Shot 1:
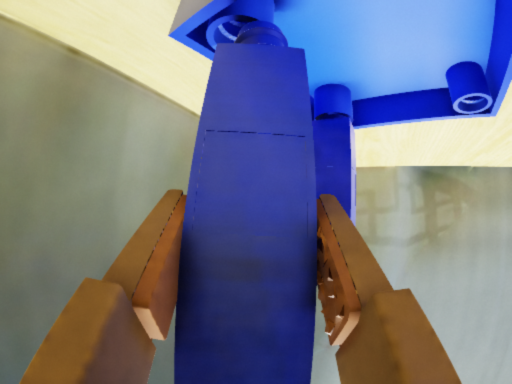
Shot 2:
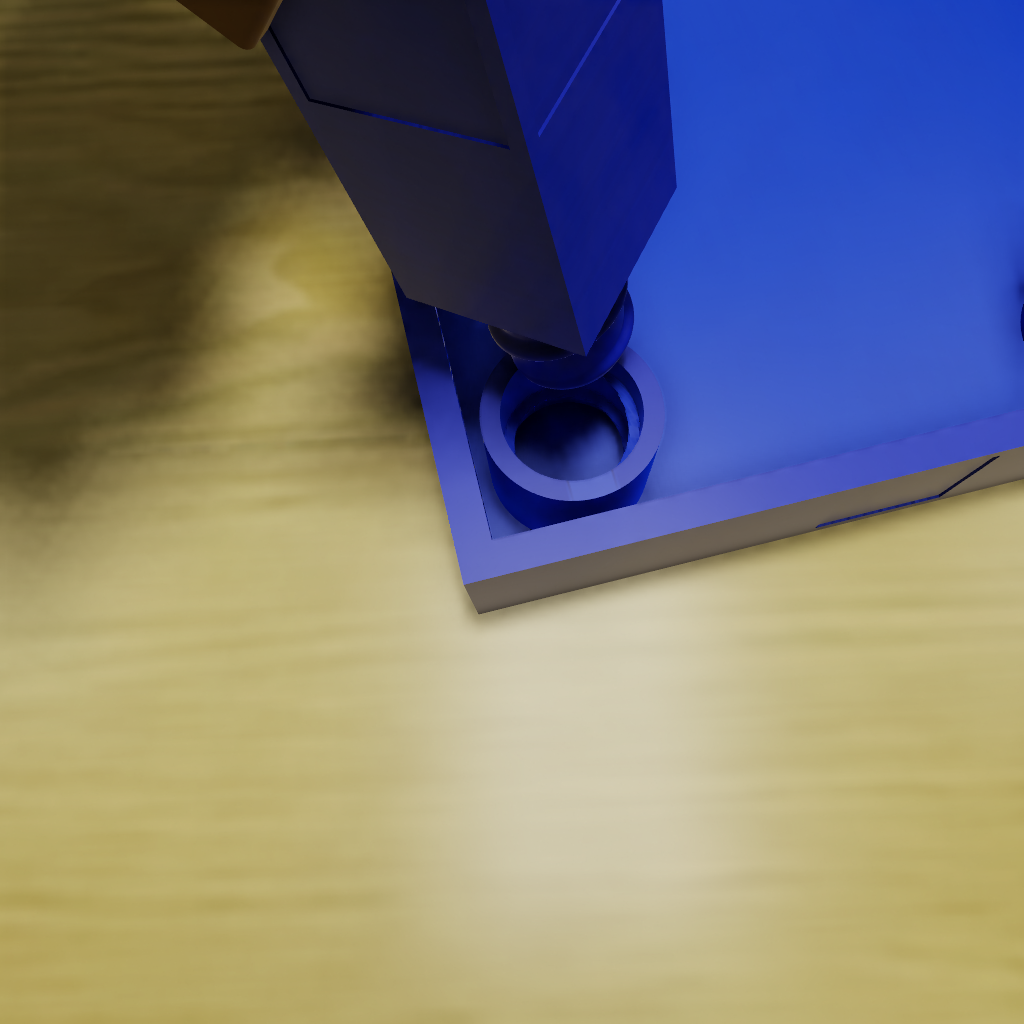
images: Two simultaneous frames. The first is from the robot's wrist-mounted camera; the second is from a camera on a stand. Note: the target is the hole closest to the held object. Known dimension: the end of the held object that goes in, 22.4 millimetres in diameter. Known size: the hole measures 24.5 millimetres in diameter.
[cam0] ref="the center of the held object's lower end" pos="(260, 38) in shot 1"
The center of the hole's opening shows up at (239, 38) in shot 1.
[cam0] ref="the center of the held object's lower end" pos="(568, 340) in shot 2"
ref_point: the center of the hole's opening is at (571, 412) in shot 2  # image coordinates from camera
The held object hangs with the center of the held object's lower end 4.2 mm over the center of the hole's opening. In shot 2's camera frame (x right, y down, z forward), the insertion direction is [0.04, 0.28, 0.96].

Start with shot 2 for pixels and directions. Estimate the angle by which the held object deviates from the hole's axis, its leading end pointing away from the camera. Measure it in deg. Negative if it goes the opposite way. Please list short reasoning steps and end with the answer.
Leading end at (568, 340)
50 mm back along its center line: (497, 106)
If it were straight, that would be at (577, 135)
The difference has a component of 34.5 px farther from the camera
At about 7.25 px/mm, that's 34.5 / 7.25 = 4.8 mm
Its back end leans asin(4.8 / 50) = 6° that way, so its leading end points closer to the camera
Answer: -6
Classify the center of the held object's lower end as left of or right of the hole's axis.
Left
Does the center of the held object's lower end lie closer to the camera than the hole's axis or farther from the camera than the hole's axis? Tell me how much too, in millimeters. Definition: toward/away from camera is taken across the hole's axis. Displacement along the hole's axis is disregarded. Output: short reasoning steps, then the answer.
Shot 2: leading end at (568, 340), hole at (571, 412)
Shot 1: leading end at (260, 38), hole at (239, 38)
Let g be the gap along the axis, d the offset away from shot 2's camera, and s the offset to the right in shot 2
s ≈ -1.0 mm
In shot 2 it looks 12.1 mm out along the axis: 0.38 g + 0.92 d + 0.01 s = 12.1
In shot 1 it looks -1.4 mm out along the axis: 0.74 g - 0.34 d + 0.58 s = -1.4
Solving: g = 4.2 mm, d = 11.4 mm
Answer: Farther, 11.4 mm
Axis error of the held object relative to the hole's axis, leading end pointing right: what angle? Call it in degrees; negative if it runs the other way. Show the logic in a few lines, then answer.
Leading end at (568, 340)
50 mm back along its center line: (497, 106)
If it were straight, that would be at (577, 135)
The difference has a component of 81.7 px left
At about 8.64 px/mm, that's 81.7 / 8.64 = 9.5 mm
Its back end leans asin(9.5 / 50) = 11° that way, so its leading end points right
Answer: +11
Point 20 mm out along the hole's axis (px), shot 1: (234, 71)
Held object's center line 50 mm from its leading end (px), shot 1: (255, 127)
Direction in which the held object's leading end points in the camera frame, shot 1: [0.05, -0.94, 0.33]
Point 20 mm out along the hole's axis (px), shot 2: (574, 360)
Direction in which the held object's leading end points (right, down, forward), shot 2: [0.23, 0.37, 0.90]
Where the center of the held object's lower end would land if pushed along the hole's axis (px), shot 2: (568, 351)
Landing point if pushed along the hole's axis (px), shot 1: (261, 31)
